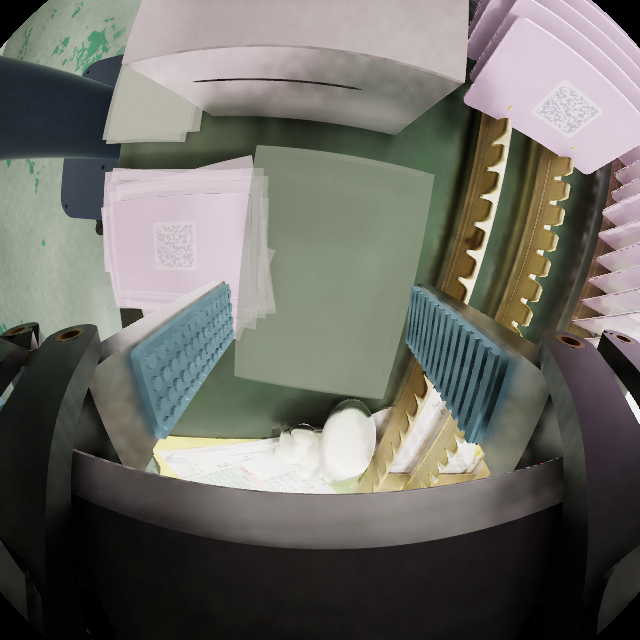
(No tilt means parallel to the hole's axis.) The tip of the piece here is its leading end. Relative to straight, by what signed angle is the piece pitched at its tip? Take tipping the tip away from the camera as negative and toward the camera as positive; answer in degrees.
-5°
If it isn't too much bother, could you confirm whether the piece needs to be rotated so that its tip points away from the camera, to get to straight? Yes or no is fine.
No
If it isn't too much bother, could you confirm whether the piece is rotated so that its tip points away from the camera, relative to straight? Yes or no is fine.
Yes
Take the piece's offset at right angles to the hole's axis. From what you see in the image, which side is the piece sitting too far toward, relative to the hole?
The right
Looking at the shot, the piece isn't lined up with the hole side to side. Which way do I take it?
Left
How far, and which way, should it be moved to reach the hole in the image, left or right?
29.8 mm left
